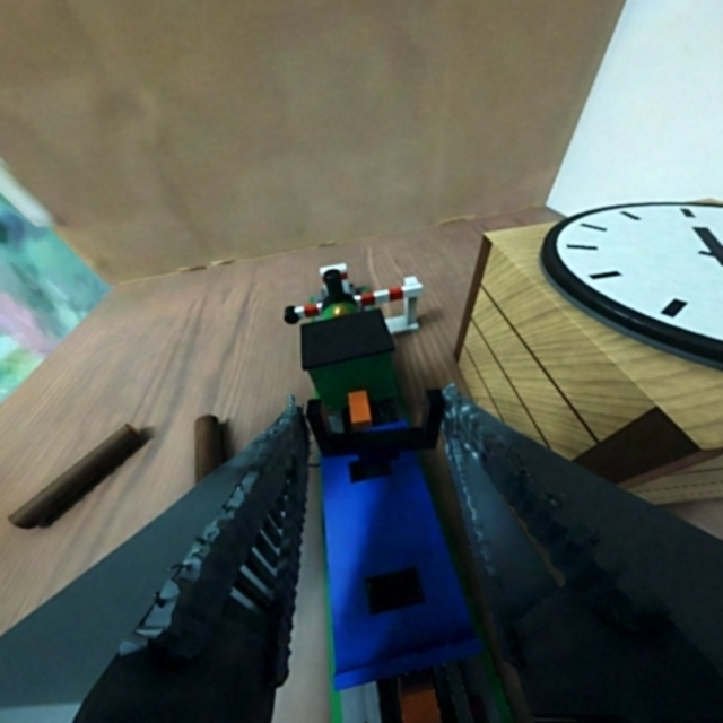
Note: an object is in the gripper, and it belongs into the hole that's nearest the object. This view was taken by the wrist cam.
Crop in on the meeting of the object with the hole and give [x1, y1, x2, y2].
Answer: [300, 370, 430, 500]
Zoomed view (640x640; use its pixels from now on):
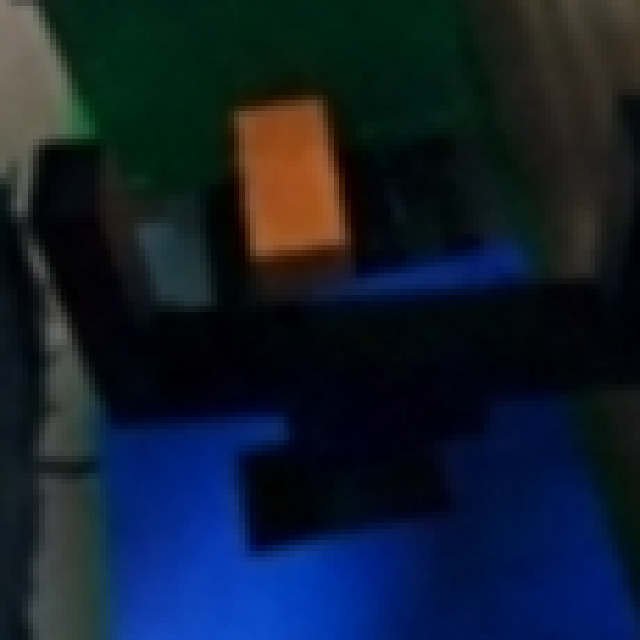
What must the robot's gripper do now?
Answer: Tilt the object's tail end 3 deg left and 8 deg to the near side, pivoting on its lower end. Turn it 8 deg counterclockwise, as seen from its tail end. Shift the object 0.0064 m left and 0.0013 m to the far side. Then push it straight in.
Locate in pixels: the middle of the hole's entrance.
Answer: [341, 479]
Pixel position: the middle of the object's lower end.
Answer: [387, 417]
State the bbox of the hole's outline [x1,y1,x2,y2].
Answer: [243, 417, 443, 545]
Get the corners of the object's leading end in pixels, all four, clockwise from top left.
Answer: [293, 391], [476, 377], [486, 444], [295, 458]
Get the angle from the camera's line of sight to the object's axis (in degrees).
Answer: 28 deg
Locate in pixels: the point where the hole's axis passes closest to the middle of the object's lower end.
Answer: [324, 419]
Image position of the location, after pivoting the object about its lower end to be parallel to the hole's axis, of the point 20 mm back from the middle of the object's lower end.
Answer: [374, 338]
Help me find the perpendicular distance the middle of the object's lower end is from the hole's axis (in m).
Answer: 0.0065 m
